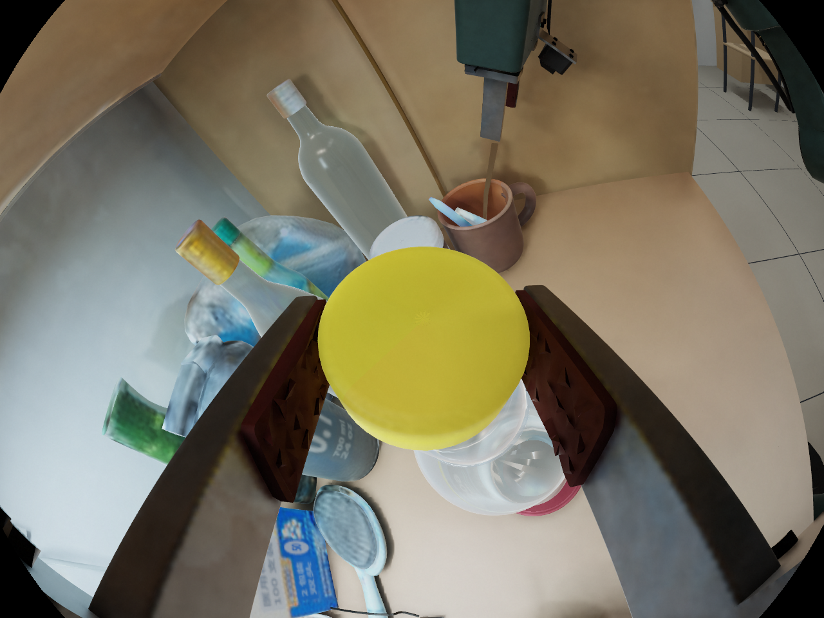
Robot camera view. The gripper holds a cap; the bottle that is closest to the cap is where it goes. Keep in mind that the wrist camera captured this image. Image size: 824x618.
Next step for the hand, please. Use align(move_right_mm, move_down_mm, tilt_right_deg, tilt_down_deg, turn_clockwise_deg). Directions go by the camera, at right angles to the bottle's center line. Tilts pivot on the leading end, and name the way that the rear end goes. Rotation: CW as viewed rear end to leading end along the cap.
align(0.3, 0.7, -24, -2, 0)
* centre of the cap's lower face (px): [423, 360]
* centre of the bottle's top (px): [450, 388]
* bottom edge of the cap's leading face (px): [425, 451]
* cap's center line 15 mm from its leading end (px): [424, 325]
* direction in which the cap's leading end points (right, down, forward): [0.03, 0.56, 0.83]
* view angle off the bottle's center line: 28°
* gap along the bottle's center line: 17.4 mm
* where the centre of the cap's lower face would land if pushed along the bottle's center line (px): [449, 386]
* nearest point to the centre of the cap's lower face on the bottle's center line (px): [424, 363]
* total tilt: 24°
